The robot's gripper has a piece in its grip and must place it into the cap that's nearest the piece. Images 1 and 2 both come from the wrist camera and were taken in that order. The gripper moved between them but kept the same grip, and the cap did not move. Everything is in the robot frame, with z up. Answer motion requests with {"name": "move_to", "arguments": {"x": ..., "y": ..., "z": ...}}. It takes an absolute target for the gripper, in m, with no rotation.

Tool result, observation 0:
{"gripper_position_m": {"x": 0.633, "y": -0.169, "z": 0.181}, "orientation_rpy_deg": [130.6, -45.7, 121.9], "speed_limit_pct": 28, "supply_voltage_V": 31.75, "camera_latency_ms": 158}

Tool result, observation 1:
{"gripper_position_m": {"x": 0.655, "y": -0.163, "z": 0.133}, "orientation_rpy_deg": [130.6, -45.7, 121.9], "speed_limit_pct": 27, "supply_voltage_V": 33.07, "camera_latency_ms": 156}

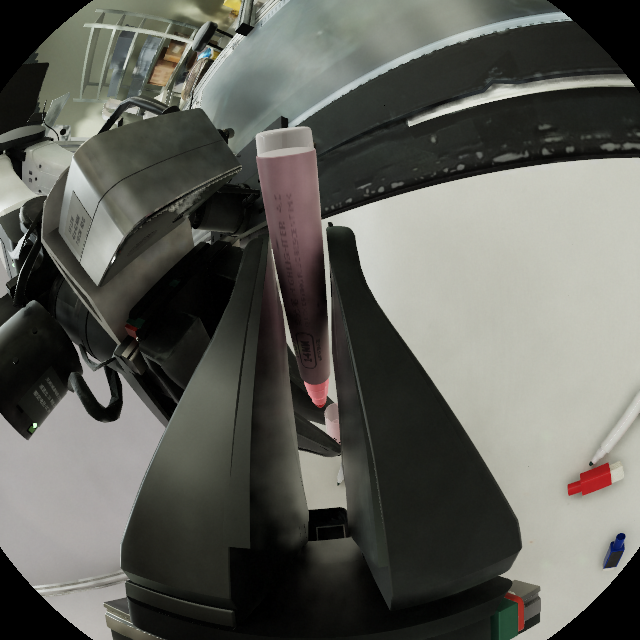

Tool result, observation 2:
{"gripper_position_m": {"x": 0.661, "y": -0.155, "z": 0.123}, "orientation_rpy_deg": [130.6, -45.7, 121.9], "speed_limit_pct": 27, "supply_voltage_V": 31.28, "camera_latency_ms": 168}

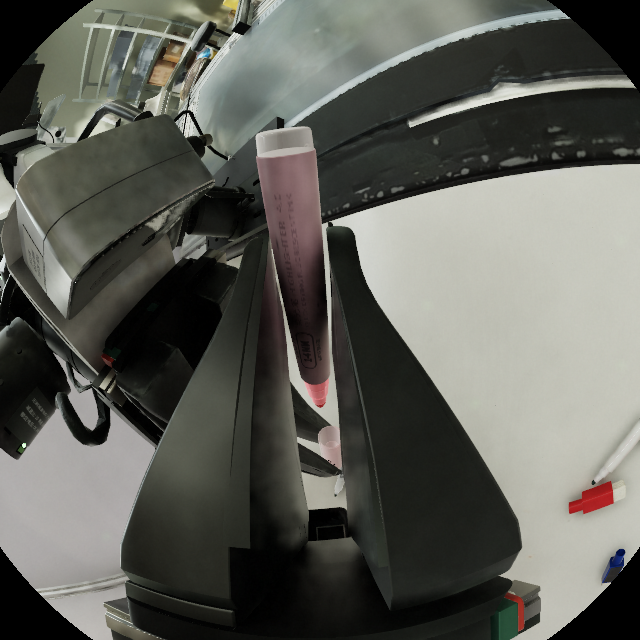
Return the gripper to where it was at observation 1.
{"name": "move_to", "arguments": {"x": 0.655, "y": -0.163, "z": 0.133}}
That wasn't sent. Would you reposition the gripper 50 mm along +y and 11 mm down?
{"name": "move_to", "arguments": {"x": 0.661, "y": -0.105, "z": 0.112}}
